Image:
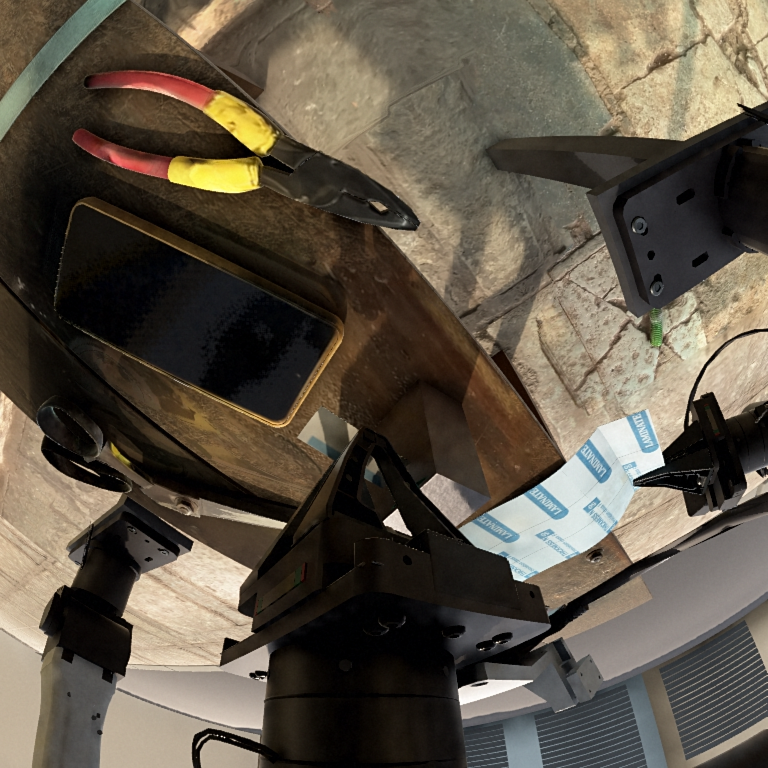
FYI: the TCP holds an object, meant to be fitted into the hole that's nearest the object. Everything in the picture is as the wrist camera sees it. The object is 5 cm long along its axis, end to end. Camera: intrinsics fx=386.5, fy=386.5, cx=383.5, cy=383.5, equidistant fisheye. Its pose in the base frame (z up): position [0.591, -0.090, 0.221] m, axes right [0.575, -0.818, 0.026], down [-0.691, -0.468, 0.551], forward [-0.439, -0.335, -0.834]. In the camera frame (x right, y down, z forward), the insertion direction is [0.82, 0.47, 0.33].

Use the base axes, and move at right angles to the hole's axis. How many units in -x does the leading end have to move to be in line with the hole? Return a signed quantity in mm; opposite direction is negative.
-6

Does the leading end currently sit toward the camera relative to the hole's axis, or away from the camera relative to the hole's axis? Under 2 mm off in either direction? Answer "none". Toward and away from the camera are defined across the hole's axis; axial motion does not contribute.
Away

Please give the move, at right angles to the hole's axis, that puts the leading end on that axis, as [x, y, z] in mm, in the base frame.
[6.4, 0.0, 14.8]

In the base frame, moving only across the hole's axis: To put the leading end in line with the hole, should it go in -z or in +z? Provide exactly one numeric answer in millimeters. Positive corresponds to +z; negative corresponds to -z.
15

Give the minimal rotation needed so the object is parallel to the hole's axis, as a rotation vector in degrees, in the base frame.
[7, 0, 1]

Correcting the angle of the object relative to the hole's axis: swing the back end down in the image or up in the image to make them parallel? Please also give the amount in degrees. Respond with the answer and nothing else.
Down, 6°

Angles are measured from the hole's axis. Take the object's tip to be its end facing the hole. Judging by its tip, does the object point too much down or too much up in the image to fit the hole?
down

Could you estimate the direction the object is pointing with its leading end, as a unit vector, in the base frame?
[-0.02, -0.99, 0.13]

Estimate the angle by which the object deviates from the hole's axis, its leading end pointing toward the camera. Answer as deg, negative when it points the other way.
5

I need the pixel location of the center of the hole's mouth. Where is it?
[408, 491]

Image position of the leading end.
[396, 475]

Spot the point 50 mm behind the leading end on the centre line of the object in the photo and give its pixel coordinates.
[309, 421]

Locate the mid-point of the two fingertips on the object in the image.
[361, 452]

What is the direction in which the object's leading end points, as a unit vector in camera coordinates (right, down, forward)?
[0.80, 0.55, 0.24]

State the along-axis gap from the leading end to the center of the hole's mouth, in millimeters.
1 mm

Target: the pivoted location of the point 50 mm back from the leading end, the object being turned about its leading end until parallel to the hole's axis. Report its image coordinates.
[305, 431]

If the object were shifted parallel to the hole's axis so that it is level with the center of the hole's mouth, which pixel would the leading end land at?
[398, 475]

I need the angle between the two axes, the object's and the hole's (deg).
7°
